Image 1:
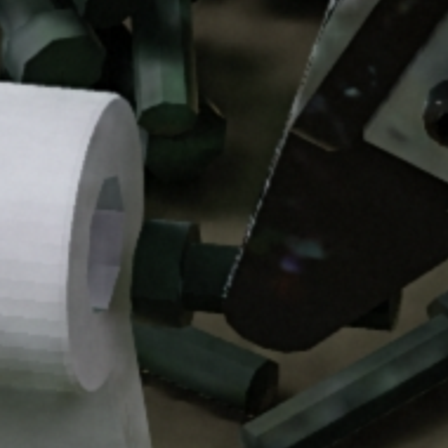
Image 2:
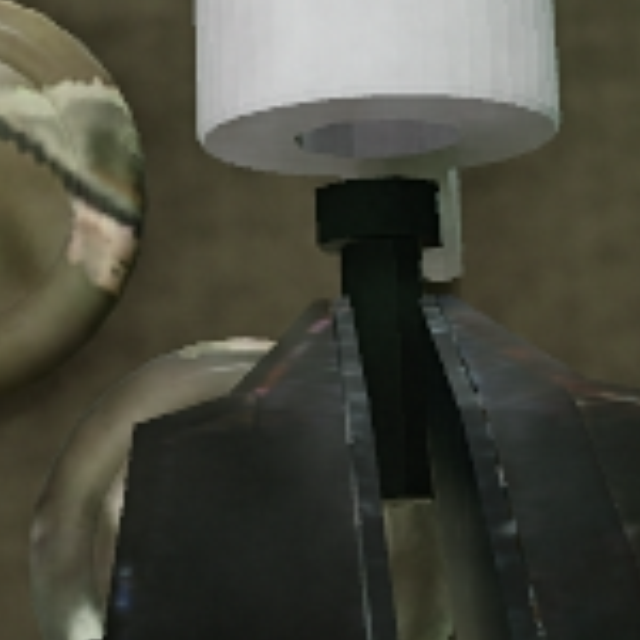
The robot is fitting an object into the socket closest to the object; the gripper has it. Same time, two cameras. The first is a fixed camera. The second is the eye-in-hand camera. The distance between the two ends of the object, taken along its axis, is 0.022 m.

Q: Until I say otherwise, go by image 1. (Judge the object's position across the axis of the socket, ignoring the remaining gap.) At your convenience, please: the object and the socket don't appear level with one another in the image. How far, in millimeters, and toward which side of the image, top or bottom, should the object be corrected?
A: Toward the top, 1.9 mm

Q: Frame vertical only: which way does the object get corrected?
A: Toward the top

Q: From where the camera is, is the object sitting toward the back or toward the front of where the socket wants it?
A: back
